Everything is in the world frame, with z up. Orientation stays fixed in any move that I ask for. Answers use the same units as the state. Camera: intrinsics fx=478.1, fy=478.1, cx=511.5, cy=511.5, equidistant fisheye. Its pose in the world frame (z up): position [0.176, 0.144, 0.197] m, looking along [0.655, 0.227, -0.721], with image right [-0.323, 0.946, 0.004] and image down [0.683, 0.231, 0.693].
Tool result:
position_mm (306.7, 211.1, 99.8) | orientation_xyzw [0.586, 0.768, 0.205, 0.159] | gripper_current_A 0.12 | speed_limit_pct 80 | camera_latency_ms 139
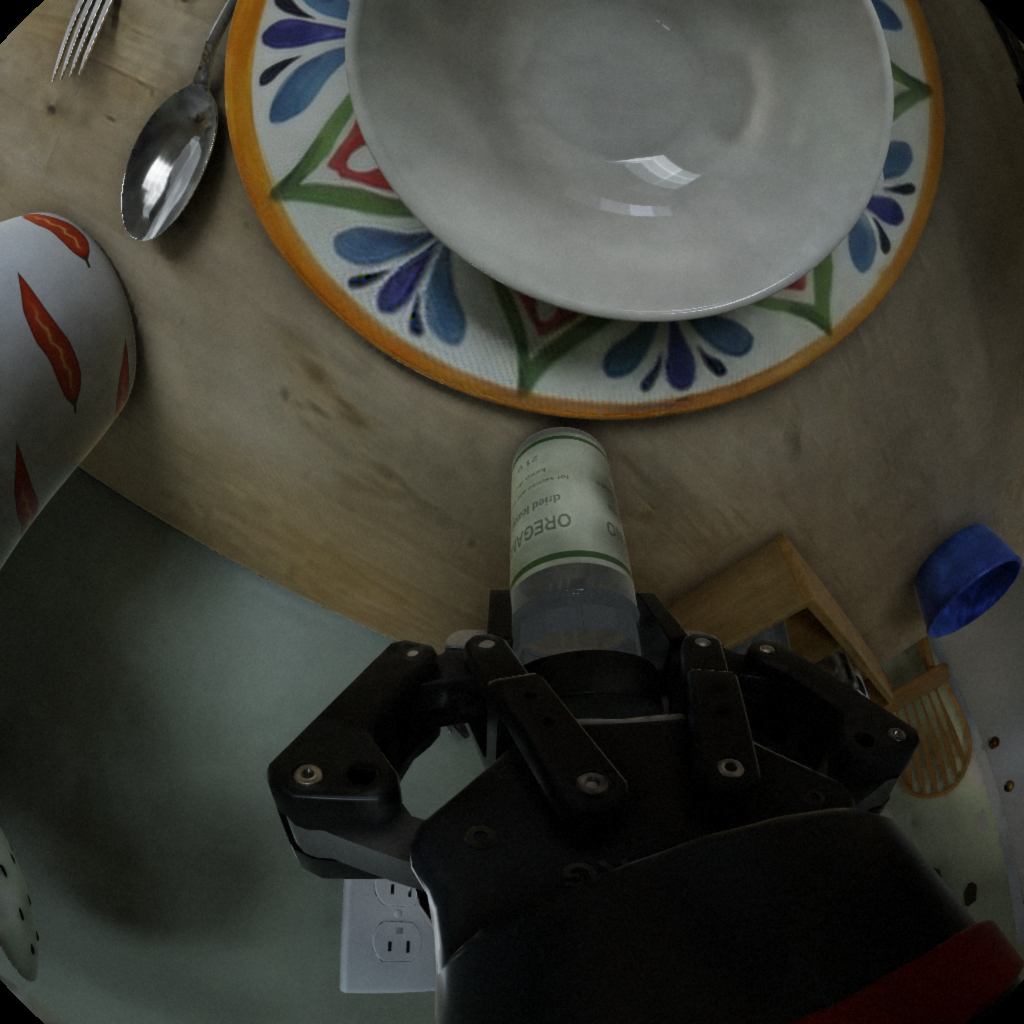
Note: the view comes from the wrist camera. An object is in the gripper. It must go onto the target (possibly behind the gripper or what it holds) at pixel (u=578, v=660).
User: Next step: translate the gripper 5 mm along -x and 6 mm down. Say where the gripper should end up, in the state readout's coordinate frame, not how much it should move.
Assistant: (301.7, 211.1, 93.8)

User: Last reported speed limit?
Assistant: 80%
